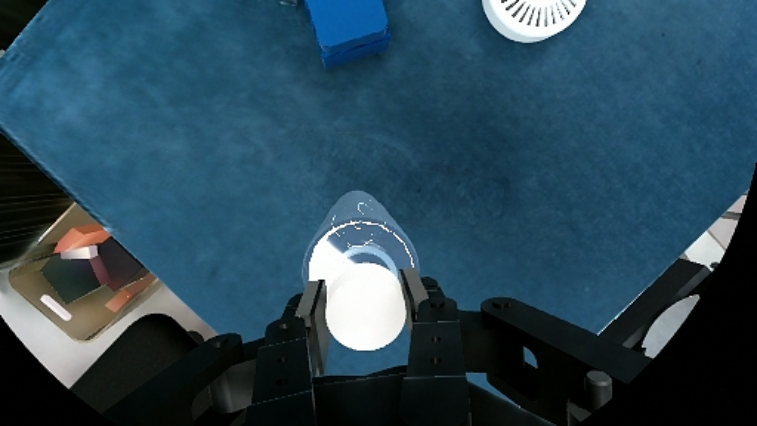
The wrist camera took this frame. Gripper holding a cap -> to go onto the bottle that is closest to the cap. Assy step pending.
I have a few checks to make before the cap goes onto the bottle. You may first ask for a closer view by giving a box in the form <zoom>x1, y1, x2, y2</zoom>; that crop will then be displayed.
<zoom>280, 210, 430, 360</zoom>
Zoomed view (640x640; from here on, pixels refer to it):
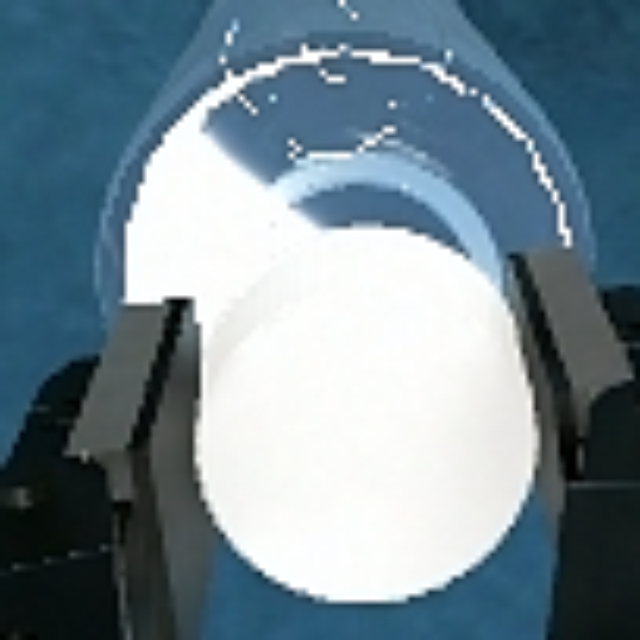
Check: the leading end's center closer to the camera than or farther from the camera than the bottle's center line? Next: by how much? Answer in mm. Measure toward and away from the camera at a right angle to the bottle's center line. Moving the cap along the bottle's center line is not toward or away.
3.3 mm farther
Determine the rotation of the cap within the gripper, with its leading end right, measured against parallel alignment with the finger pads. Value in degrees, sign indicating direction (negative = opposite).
-1
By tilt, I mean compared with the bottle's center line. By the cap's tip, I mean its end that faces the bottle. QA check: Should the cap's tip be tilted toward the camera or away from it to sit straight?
The tip should be tilted 7° away from the camera.
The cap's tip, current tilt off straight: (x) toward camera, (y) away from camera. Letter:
x
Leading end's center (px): [363, 380]
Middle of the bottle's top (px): [359, 301]
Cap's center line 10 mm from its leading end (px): [366, 428]
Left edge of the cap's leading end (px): [200, 392]
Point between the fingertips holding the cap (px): [363, 394]
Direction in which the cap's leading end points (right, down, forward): [-0.06, -0.23, 0.97]
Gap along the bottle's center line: 16.3 mm
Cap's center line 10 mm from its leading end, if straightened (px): [365, 416]
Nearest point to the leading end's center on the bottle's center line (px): [361, 348]
